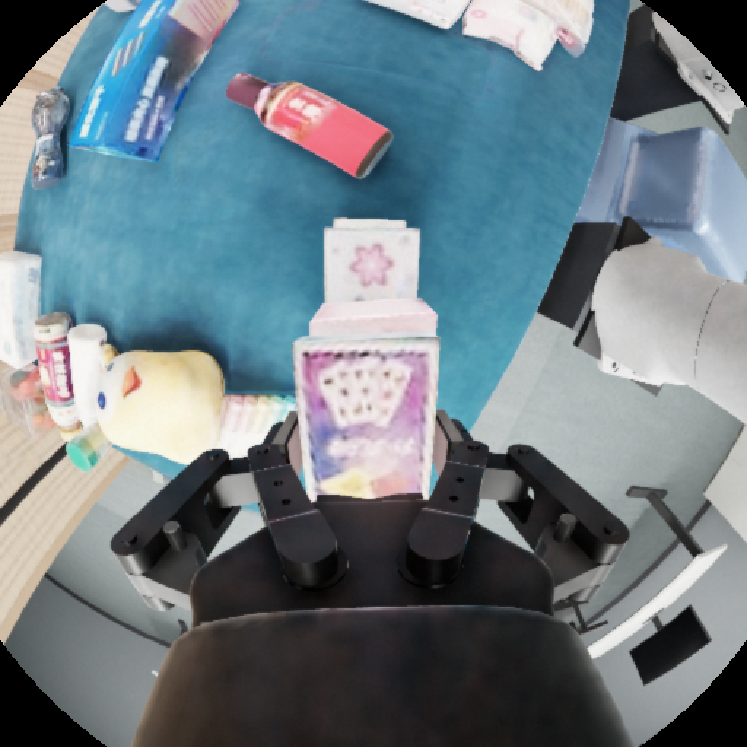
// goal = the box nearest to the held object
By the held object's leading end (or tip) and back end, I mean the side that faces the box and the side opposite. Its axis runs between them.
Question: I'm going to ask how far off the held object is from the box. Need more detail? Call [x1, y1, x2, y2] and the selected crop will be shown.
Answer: [130, 240, 460, 570]
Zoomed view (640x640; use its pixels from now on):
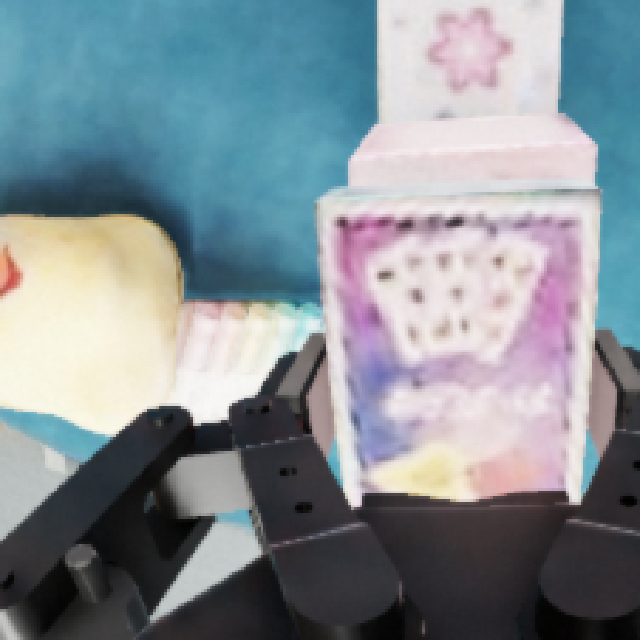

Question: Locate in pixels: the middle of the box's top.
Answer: (466, 317)

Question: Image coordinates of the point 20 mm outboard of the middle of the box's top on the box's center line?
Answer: (467, 354)

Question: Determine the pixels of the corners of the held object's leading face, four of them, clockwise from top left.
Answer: (329, 180), (585, 178), (566, 498), (356, 502)

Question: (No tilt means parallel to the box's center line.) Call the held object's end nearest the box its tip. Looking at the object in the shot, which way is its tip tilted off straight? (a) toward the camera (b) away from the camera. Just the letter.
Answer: b

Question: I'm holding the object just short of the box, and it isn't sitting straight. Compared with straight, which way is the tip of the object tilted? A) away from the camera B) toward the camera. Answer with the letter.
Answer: A

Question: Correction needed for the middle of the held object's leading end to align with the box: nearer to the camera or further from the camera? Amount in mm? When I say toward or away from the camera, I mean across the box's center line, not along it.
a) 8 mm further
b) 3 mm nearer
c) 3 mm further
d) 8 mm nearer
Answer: b

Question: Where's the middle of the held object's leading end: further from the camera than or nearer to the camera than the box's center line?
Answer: Further

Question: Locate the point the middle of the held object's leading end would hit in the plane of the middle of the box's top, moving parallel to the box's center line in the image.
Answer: (459, 326)

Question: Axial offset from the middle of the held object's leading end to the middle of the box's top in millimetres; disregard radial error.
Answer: 18 mm

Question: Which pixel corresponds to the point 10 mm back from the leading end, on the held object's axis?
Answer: (459, 376)

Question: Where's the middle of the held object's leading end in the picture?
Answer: (459, 359)

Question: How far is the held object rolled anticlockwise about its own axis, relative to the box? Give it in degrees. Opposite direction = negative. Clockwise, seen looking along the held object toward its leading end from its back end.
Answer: 0

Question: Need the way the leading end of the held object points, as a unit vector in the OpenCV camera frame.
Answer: [-0.03, -0.26, 0.96]

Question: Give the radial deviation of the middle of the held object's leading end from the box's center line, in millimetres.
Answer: 4
